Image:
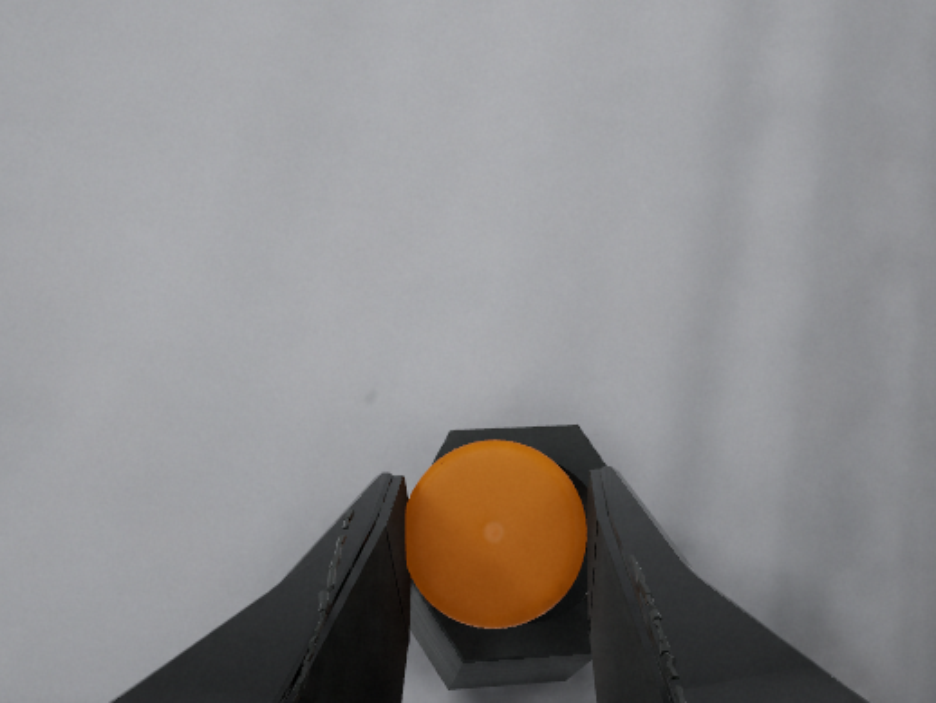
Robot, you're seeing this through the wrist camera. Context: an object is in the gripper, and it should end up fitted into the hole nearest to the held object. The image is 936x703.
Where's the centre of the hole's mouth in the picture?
(523, 537)
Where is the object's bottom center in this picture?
(498, 535)
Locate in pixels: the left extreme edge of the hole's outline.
(439, 534)
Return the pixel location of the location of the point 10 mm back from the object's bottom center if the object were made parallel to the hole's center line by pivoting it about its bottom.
(506, 516)
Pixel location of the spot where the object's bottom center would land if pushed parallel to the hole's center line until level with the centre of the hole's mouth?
(487, 560)
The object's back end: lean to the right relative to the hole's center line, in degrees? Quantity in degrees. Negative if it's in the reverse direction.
-8
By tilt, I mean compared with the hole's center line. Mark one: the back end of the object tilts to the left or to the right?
left
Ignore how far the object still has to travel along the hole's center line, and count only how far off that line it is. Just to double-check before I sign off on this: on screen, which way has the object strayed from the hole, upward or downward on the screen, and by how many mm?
Downward, 3.1 mm
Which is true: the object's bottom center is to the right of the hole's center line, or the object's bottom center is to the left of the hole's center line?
left
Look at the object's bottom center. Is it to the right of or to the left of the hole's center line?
left
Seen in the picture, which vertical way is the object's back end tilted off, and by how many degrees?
Down, 10°
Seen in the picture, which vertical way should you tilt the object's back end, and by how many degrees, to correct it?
Up, 10°
